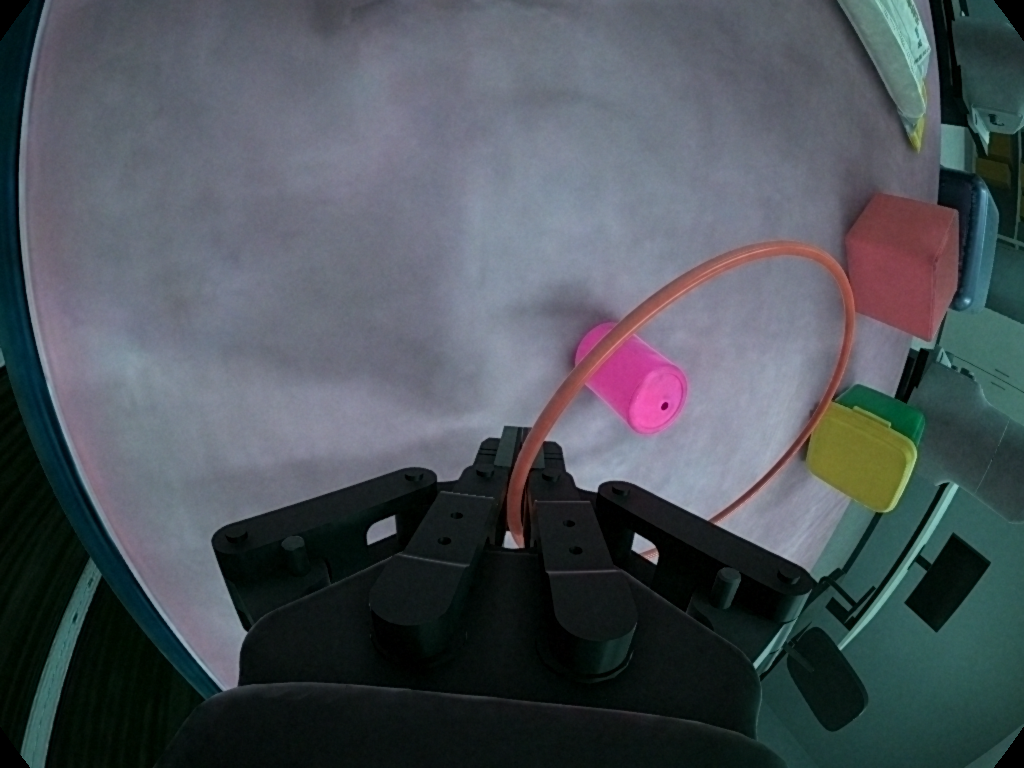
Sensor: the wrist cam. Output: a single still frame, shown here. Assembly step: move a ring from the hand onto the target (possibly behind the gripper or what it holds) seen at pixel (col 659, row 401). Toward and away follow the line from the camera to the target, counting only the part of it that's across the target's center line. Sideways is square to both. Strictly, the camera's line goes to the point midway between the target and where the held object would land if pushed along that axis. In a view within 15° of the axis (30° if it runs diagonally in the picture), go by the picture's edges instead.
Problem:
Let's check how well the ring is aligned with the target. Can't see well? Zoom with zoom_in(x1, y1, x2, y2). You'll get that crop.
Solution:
zoom_in(310, 160, 900, 750)
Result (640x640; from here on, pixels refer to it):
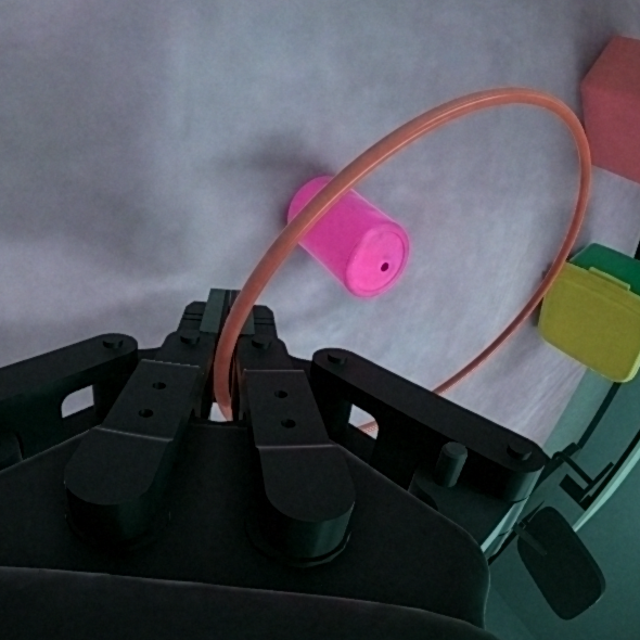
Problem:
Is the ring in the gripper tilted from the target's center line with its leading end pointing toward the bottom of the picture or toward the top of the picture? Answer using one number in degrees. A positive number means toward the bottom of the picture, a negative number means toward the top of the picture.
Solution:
-11
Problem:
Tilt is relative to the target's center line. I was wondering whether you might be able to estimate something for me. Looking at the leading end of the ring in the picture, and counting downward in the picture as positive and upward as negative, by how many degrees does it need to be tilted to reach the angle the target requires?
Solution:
+11°
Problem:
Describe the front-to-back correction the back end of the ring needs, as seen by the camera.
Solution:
Leaning toward the camera
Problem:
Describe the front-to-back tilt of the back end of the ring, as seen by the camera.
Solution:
Leaning away from the camera
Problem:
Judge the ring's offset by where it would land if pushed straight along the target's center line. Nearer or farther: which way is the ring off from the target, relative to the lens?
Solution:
Farther
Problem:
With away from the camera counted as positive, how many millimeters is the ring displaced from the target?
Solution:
10 mm
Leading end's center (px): (433, 306)
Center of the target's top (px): (379, 262)
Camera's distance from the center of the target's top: 15.5 cm
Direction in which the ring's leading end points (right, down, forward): [-0.31, -0.60, 0.74]
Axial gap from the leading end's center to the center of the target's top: 21 mm
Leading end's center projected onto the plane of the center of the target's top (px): (394, 276)
